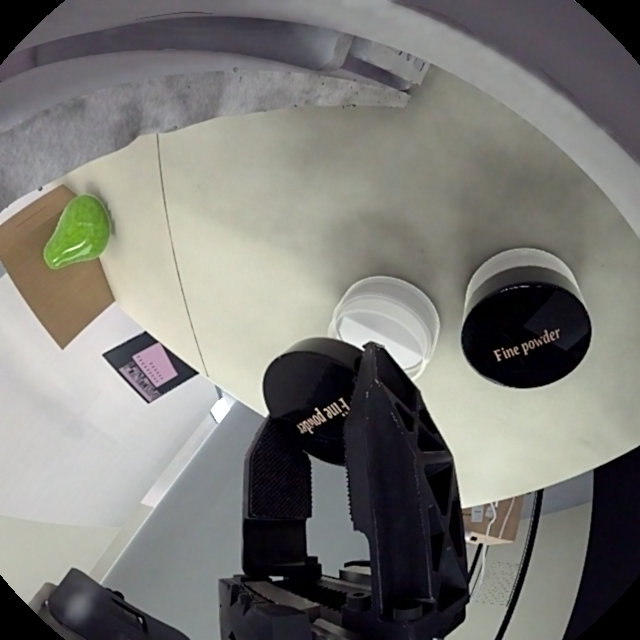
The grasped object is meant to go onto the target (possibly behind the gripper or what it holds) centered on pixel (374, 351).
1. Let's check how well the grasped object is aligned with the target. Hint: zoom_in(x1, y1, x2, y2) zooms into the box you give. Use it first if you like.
zoom_in(190, 250, 500, 560)
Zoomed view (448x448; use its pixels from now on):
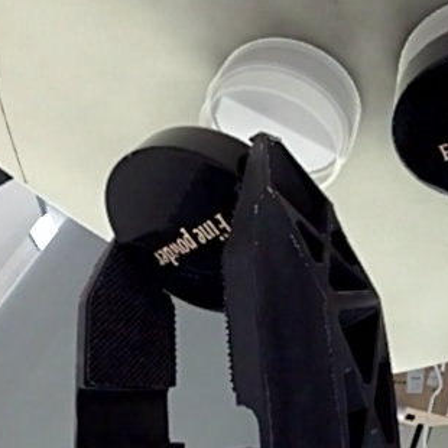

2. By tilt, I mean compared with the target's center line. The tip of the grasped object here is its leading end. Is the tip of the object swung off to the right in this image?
Yes.

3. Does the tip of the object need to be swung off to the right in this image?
No.

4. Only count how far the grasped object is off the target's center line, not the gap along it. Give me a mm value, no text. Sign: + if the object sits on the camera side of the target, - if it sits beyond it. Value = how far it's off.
4.8

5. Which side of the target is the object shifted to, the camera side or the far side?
The camera side, 4.8 mm.

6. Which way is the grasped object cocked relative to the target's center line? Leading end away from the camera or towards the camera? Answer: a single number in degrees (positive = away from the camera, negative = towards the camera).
17
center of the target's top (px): (267, 146)
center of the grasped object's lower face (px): (210, 215)
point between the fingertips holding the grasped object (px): (190, 186)
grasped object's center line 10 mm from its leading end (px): (192, 239)
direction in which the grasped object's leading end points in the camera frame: [0.48, -0.37, 0.79]

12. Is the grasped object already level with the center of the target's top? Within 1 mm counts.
no
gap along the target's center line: 33.0 mm
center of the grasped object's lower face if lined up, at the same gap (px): (224, 231)
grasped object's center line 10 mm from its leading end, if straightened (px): (193, 246)
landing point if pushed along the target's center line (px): (256, 130)
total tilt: 18°
